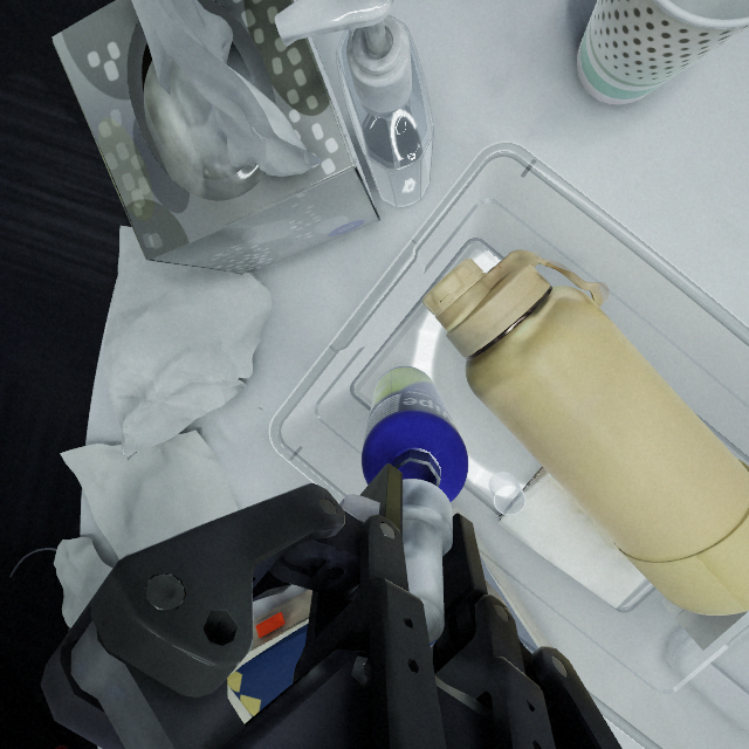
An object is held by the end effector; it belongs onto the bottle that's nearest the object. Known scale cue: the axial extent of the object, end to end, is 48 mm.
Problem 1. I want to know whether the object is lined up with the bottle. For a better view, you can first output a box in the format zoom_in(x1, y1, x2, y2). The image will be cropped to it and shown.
zoom_in(320, 440, 510, 630)
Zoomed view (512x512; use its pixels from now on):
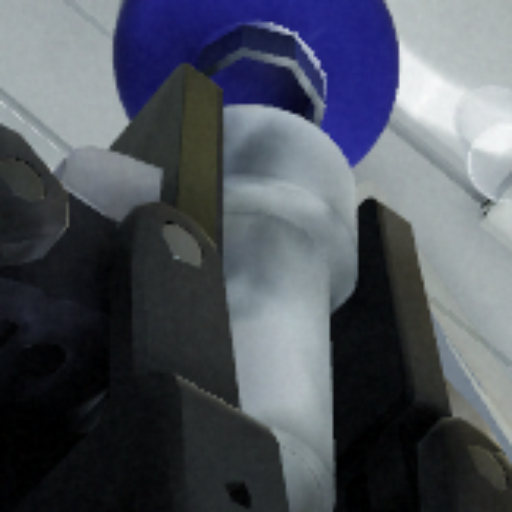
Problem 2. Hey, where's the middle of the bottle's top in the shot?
[254, 115]
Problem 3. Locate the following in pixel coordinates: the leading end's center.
[253, 188]
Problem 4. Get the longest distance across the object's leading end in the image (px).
202 px
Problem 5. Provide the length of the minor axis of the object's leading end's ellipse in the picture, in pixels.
165 px
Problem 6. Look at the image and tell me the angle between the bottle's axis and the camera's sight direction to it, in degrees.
23°
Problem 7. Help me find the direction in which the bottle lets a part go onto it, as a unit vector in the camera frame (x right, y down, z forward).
[0.11, -0.16, 0.98]
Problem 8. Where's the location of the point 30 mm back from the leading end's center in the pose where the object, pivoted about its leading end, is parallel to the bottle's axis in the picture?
[247, 309]
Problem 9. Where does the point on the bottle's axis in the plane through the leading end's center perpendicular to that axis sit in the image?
[250, 189]
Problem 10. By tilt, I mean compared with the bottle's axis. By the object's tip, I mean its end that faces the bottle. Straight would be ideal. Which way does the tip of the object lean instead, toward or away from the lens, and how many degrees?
Toward the lens, 12°
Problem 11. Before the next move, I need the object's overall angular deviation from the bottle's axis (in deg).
12°
